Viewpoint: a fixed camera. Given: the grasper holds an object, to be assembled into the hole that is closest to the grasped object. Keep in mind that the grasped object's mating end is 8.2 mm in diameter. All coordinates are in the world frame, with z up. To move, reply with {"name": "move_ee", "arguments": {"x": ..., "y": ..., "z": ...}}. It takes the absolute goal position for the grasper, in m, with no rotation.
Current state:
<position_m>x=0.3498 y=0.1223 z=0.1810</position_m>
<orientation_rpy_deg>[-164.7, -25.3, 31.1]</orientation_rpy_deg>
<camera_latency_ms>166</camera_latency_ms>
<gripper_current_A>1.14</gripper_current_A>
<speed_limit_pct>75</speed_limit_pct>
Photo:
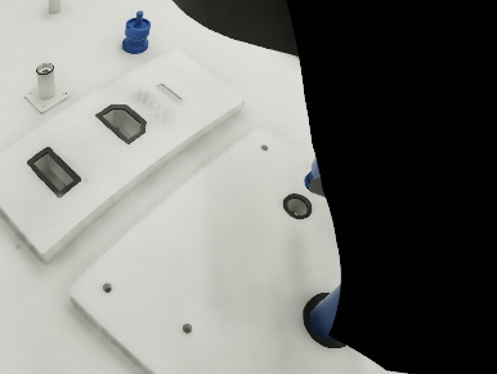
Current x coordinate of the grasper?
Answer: 0.3498 m
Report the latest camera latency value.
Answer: 166 ms
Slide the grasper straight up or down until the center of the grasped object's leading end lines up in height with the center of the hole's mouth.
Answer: {"name": "move_ee", "arguments": {"x": 0.3498, "y": 0.1223, "z": 0.1633}}
